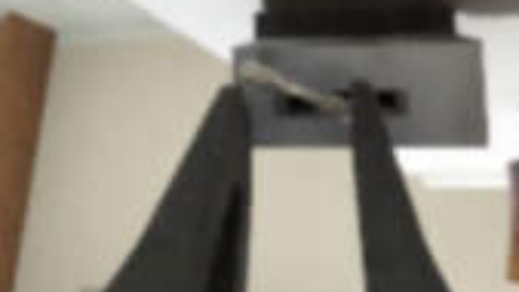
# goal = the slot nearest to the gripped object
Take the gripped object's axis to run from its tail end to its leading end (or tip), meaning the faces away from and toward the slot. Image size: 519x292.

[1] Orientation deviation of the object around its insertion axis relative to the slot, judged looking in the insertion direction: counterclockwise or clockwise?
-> clockwise

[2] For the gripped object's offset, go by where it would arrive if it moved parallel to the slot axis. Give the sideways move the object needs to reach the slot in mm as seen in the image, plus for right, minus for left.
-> +7 mm

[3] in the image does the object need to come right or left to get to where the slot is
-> right

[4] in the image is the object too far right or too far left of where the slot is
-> too far left

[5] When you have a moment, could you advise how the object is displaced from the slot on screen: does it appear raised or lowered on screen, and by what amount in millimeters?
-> Raised, 3 mm

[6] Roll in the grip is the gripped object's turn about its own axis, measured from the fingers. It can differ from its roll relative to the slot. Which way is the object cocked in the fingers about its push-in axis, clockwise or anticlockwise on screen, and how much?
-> clockwise, 23°

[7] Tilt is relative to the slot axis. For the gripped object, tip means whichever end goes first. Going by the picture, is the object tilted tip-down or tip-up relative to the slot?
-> tip-down

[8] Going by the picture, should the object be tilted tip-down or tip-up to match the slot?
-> tip-up
